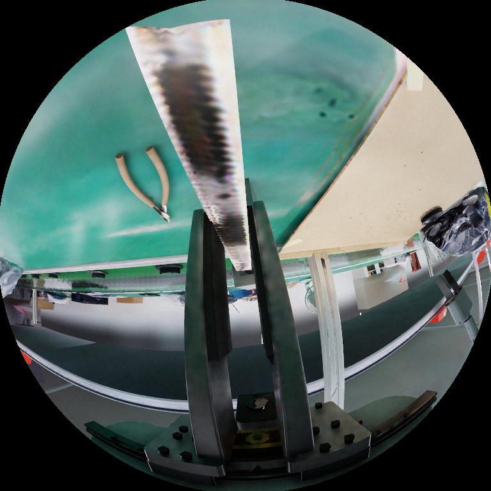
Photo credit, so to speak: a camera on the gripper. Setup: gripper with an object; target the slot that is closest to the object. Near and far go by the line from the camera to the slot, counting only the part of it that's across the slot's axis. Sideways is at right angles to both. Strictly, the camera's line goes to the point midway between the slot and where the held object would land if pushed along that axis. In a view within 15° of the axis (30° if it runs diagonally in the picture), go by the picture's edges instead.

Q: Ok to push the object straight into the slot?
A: Not yet. Tilt the object's rear end 10° down in the image and 8° farther from the camera, pivoting on its leading end. Move the object 1 mm down in the image and 4 mm closer to the camera. Then push it straight in.
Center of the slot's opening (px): (247, 271)
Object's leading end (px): (243, 267)
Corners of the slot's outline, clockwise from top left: (239, 269), (255, 266), (256, 273), (240, 275)
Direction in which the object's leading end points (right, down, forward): [0.05, 0.36, 0.93]
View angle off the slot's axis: 17°
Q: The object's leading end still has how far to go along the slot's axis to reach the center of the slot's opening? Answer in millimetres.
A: Unclear at this size: roughly 0 to 7 mm. A closer look would help.
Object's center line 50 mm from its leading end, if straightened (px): (218, 252)
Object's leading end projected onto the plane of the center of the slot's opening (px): (244, 268)
